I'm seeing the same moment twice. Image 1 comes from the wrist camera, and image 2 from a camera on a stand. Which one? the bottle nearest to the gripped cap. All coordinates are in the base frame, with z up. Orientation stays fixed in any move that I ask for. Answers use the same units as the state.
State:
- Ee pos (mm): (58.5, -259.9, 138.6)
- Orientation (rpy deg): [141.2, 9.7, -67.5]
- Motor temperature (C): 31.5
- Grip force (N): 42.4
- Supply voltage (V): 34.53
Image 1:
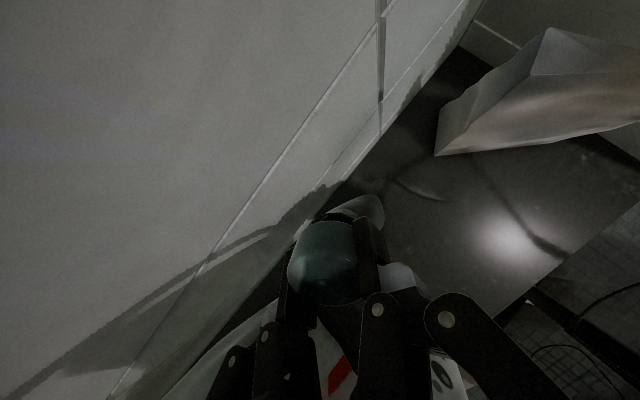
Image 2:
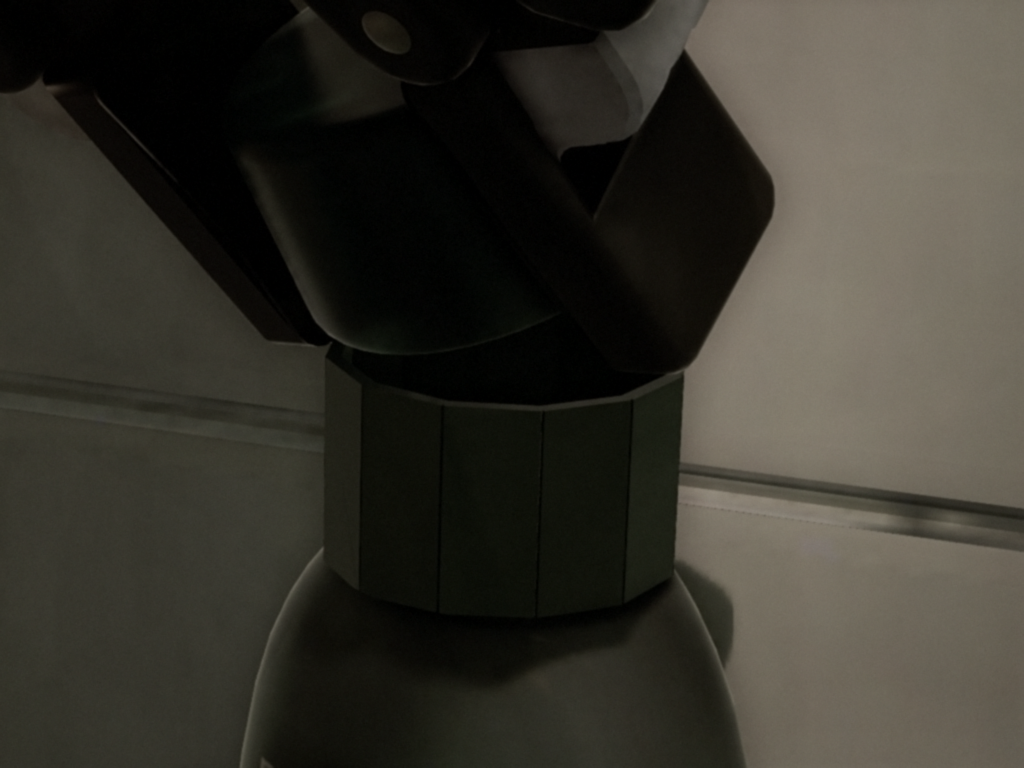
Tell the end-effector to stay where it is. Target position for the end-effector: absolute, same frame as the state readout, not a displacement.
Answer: (58.5, -259.9, 138.6)
